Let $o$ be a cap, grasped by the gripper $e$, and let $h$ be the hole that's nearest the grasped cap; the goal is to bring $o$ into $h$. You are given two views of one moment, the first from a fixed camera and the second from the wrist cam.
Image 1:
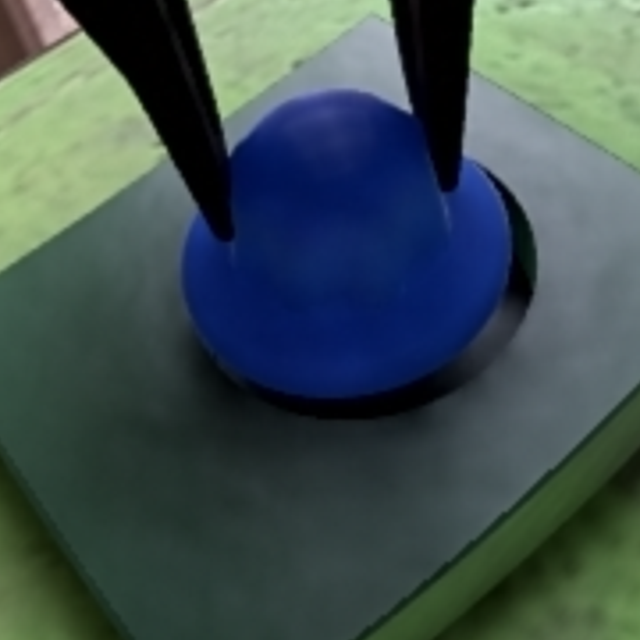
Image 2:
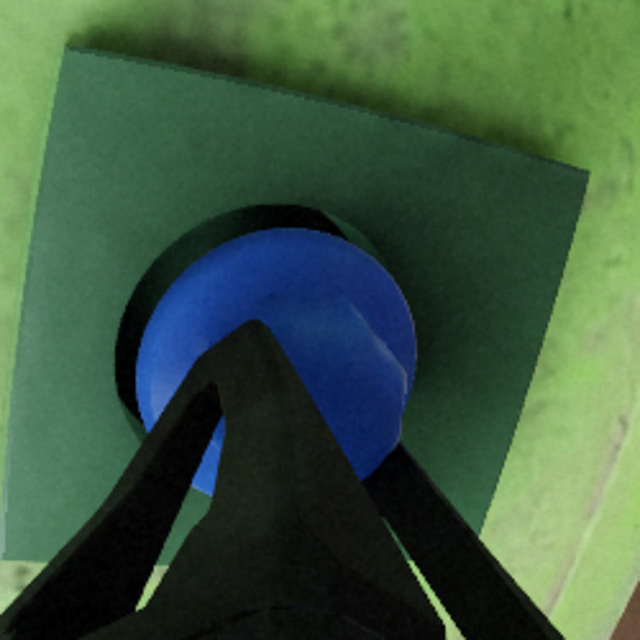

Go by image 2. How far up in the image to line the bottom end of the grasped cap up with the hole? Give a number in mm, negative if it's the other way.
2.1
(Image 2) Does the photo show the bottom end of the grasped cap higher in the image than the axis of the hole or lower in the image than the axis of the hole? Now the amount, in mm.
Lower, 2.1 mm
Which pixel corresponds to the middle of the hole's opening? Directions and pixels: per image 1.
(362, 266)
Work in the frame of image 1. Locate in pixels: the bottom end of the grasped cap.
(345, 255)
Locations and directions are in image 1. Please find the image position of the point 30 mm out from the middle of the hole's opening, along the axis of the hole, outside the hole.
(337, 142)
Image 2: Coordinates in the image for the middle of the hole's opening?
(267, 356)
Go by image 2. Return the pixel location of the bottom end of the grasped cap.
(280, 371)
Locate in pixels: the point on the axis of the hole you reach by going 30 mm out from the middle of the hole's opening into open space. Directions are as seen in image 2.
(326, 420)
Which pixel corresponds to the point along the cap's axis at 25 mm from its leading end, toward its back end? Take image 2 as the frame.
(328, 424)
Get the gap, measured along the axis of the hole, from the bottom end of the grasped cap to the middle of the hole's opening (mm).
3.3 mm
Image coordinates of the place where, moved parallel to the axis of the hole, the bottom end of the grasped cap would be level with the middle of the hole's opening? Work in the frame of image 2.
(274, 364)
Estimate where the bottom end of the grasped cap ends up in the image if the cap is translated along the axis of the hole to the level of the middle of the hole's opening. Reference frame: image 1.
(347, 267)
